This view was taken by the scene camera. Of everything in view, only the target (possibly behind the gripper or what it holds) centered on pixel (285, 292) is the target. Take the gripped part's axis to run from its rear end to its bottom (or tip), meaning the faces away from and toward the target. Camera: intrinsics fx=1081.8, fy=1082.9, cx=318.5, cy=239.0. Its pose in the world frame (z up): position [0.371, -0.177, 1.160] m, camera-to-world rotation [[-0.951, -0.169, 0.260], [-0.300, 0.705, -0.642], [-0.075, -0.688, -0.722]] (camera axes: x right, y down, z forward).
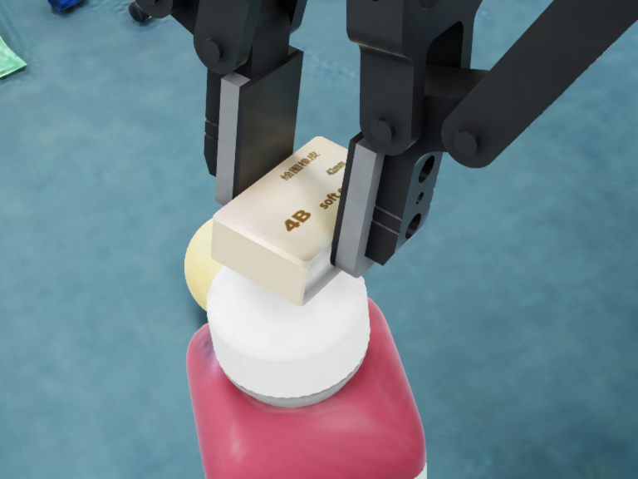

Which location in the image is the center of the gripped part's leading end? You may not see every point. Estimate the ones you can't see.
x=307, y=235

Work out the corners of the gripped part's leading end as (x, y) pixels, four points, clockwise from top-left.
x=207, y=256, x=312, y=172, x=399, y=217, x=300, y=309

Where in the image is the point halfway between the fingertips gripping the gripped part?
x=310, y=200

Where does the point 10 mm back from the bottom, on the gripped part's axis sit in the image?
x=311, y=204

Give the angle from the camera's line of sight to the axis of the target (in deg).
41

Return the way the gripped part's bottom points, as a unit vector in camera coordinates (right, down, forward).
[-0.11, 0.75, 0.65]

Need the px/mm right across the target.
4.1

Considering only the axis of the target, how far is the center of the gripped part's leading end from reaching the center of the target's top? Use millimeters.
11 mm

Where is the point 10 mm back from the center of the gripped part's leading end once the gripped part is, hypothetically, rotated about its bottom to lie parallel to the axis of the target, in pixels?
x=303, y=206

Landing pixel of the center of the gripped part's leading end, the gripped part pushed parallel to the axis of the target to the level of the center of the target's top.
x=310, y=266

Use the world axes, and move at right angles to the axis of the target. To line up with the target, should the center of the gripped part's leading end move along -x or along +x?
+x

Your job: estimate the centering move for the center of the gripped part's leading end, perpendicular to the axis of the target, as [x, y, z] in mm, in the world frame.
[3.4, 9.7, 0.0]

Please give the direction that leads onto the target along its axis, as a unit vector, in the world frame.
[0.00, 0.00, -1.00]

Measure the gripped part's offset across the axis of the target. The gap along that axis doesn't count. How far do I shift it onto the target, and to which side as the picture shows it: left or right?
7 mm to the left

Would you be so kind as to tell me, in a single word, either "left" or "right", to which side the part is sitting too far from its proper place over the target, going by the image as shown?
right

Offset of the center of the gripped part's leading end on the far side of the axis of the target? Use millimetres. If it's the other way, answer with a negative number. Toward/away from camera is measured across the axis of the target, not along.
7

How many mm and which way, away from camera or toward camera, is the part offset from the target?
7 mm away from the camera.

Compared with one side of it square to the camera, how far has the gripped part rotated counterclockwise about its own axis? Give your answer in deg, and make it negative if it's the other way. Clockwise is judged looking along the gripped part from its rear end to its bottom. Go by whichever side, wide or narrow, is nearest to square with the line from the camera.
-30

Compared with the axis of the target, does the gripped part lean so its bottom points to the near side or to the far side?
Near side

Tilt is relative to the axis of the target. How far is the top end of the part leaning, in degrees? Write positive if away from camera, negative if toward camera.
+4°

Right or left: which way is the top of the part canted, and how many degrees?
Right, 11 degrees

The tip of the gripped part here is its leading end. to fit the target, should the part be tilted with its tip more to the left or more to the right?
right
